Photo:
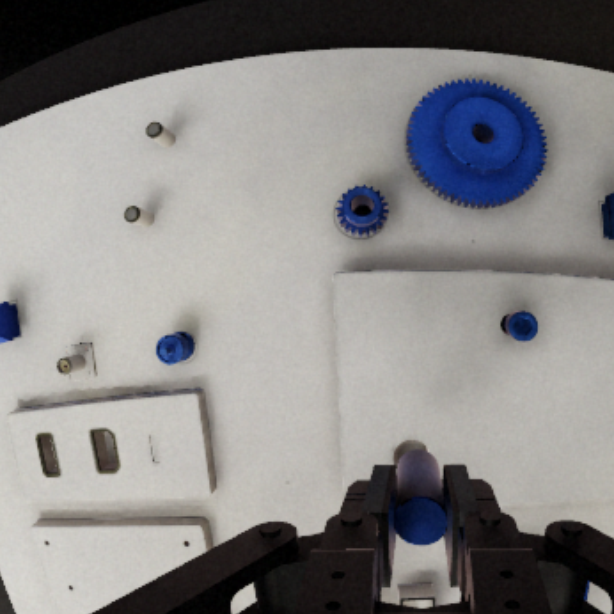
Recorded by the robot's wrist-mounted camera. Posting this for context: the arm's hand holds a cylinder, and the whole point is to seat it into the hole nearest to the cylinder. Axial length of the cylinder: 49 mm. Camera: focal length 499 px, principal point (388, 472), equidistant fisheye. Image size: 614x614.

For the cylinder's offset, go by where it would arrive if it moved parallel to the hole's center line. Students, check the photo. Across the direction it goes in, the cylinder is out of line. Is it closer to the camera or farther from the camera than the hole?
Closer
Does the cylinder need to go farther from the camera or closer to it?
Farther from the camera, by 6.1 mm.
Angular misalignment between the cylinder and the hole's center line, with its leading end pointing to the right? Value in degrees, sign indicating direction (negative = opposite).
4
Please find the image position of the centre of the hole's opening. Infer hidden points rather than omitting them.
(411, 458)
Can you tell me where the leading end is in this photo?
(418, 468)
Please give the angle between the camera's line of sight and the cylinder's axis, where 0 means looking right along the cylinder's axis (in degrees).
18 degrees
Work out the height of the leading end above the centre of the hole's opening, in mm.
32.6 mm
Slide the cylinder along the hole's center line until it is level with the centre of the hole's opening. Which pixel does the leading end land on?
(411, 444)
